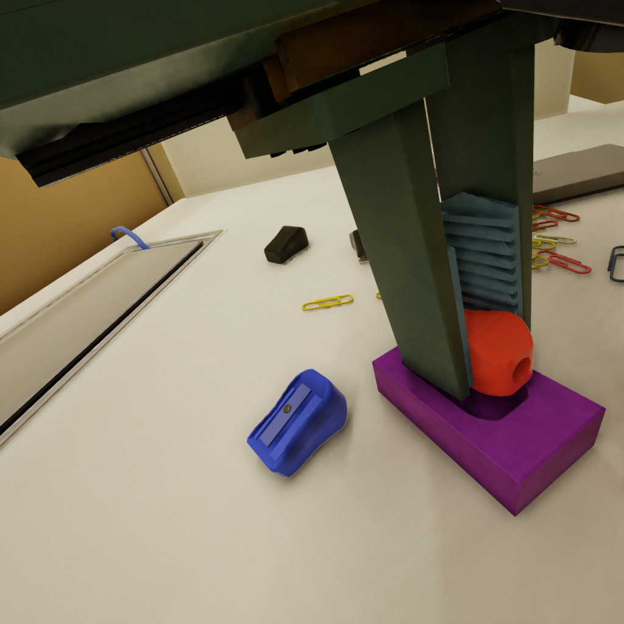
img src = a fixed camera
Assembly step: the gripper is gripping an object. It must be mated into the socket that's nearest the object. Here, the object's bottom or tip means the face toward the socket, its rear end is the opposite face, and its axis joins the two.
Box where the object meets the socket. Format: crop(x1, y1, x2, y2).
crop(340, 250, 590, 500)
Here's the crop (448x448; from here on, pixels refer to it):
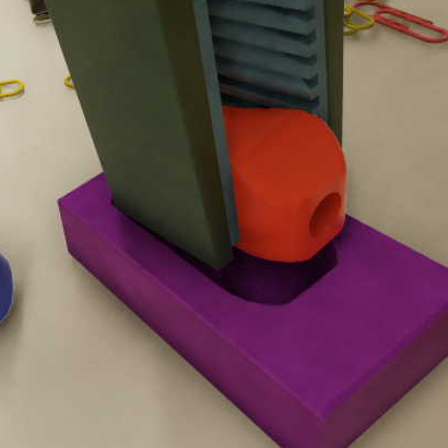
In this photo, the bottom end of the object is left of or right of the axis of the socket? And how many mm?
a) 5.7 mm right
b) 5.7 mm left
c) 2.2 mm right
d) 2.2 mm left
c
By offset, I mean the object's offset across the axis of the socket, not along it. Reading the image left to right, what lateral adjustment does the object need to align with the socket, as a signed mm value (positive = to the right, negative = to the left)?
-2.2 mm
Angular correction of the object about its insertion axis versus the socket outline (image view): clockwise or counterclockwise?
clockwise
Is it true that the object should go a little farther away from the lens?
No
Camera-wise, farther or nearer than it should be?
Farther
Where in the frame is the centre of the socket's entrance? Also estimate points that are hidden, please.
[218, 222]
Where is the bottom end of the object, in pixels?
[232, 198]
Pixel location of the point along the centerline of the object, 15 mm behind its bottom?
[225, 134]
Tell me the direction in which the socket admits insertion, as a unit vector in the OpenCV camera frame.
[0.25, 0.80, 0.54]
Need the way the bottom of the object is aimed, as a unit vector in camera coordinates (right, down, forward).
[0.31, 0.80, 0.51]
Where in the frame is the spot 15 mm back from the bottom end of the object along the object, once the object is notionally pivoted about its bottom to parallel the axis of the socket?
[231, 134]
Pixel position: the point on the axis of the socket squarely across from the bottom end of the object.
[218, 215]
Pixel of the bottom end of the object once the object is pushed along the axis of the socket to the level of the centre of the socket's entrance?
[232, 206]
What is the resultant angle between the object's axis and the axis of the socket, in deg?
4°
